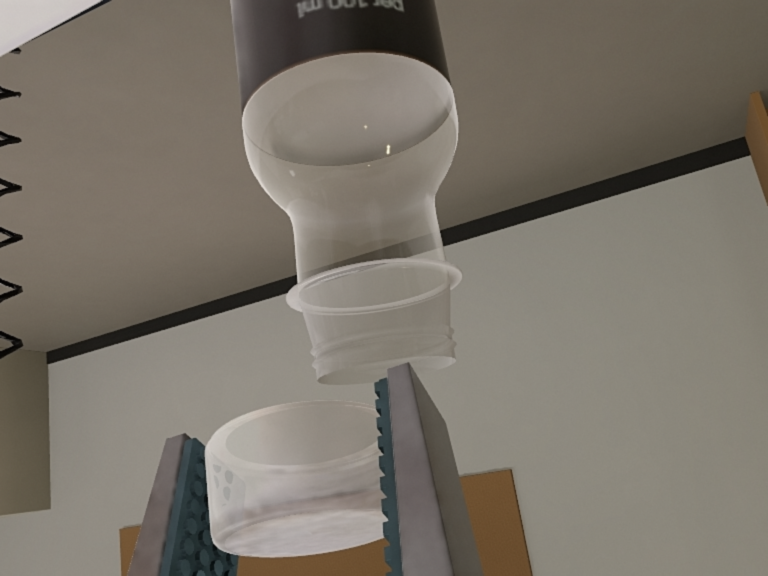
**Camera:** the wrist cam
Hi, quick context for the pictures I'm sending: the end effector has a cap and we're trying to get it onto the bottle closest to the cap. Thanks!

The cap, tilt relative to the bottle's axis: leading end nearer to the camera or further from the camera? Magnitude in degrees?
17° further
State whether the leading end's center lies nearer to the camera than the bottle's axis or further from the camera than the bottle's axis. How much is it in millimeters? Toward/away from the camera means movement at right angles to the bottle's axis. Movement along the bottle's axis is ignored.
4.1 mm nearer
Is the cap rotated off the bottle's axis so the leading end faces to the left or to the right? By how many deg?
1° right
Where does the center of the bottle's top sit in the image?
(385, 358)
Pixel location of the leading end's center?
(306, 438)
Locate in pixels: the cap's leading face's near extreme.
(294, 399)
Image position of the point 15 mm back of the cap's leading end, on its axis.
(311, 508)
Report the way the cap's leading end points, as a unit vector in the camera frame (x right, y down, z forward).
[-0.14, -0.83, 0.53]
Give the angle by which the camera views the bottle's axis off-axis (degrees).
80
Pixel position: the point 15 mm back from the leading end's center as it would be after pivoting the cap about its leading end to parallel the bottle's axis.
(314, 510)
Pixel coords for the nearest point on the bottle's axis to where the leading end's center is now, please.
(395, 426)
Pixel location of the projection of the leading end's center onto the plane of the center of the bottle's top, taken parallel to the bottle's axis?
(297, 367)
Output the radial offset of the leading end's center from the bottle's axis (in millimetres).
20.2
